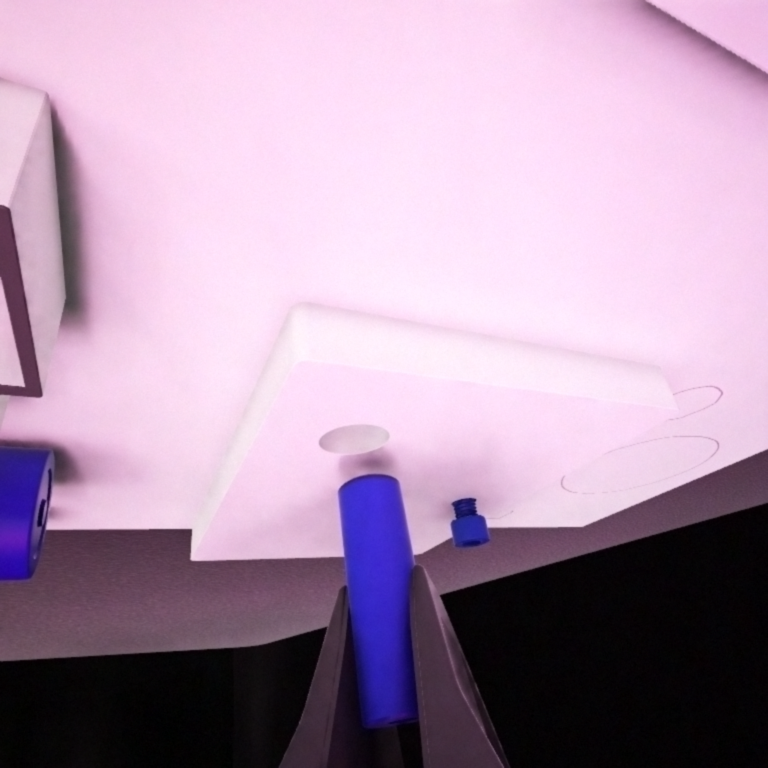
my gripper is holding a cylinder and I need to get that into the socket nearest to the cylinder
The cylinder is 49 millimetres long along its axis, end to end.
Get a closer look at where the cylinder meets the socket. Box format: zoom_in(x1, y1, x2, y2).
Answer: zoom_in(140, 280, 540, 680)
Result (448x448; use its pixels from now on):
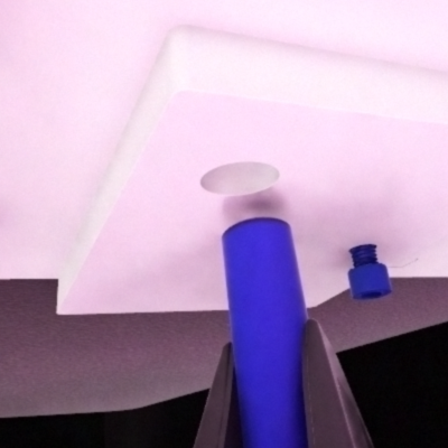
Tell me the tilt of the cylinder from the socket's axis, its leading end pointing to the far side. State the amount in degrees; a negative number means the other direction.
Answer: 8
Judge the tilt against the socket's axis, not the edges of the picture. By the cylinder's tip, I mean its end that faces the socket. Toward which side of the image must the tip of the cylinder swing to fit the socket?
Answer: Right
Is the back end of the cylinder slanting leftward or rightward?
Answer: It slants rightward.
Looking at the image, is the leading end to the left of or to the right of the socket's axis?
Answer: right
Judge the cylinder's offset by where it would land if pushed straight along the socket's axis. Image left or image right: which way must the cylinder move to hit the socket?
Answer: Image left
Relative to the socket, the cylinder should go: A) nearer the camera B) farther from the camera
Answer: A
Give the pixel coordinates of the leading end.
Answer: (256, 233)
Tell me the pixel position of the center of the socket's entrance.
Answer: (240, 180)
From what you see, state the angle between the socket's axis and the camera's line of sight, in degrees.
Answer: 66
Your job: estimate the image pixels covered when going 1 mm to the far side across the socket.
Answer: 1.9
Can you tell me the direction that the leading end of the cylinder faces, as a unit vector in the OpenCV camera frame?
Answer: [-0.15, -0.78, 0.61]
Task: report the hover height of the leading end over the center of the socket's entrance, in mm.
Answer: 10.0
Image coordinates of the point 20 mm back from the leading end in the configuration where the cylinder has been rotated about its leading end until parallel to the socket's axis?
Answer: (267, 327)
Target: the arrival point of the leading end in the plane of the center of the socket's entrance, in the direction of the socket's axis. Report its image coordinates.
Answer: (251, 191)
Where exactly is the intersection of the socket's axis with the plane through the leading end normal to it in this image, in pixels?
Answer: (244, 223)
